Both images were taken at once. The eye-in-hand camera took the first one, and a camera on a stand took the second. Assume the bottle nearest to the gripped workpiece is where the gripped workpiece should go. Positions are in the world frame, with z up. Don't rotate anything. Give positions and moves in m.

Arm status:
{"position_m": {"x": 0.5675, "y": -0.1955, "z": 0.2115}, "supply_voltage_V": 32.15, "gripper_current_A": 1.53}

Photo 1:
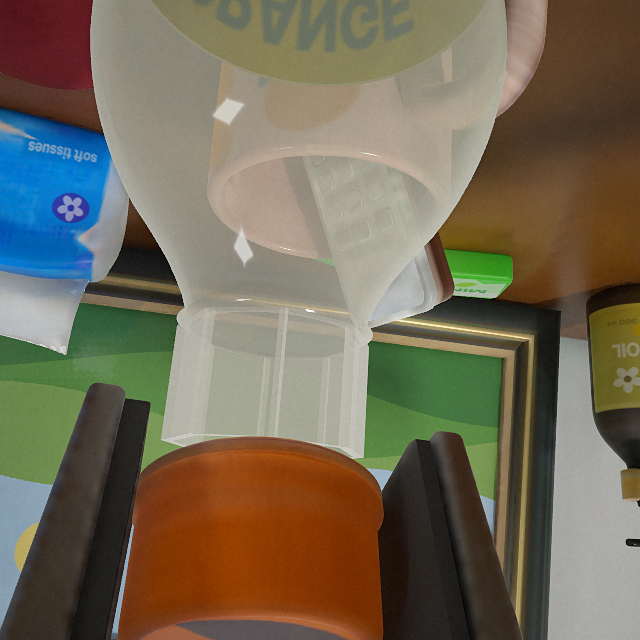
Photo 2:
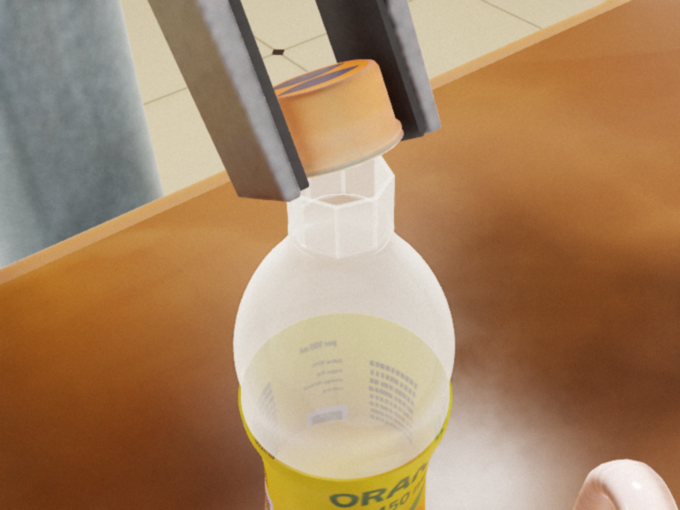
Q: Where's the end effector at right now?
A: {"x": 0.5675, "y": -0.1955, "z": 0.2115}

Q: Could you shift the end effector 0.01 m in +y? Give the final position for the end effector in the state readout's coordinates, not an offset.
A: {"x": 0.5675, "y": -0.1855, "z": 0.2115}
